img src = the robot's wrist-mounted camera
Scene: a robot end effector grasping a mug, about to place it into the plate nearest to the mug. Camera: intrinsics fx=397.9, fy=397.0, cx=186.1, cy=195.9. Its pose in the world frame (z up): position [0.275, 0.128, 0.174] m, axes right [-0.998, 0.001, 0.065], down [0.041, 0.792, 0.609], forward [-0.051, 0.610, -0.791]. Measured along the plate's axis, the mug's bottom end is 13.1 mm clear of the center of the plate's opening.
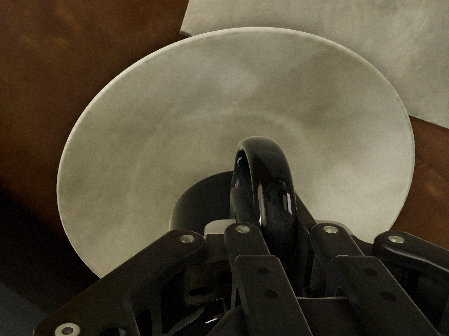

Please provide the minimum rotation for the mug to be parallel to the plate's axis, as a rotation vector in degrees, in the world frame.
[0, -4, 0]
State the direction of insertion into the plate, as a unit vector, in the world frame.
[0.00, 0.00, -1.00]
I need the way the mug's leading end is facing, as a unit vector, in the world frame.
[-0.06, 0.00, -1.00]
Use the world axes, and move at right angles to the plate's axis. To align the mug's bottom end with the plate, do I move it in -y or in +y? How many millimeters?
-y, 1 mm
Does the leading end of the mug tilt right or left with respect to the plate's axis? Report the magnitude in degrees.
Right, 3.5°
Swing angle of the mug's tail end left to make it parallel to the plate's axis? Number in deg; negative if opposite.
-3.5
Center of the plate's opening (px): [234, 210]
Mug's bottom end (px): [237, 224]
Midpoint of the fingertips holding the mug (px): [259, 208]
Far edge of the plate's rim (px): [259, 308]
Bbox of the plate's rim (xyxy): [61, 35, 408, 312]
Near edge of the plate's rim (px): [193, 43]
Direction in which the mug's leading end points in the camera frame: [0.00, -0.61, 0.79]
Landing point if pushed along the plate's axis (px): [233, 211]
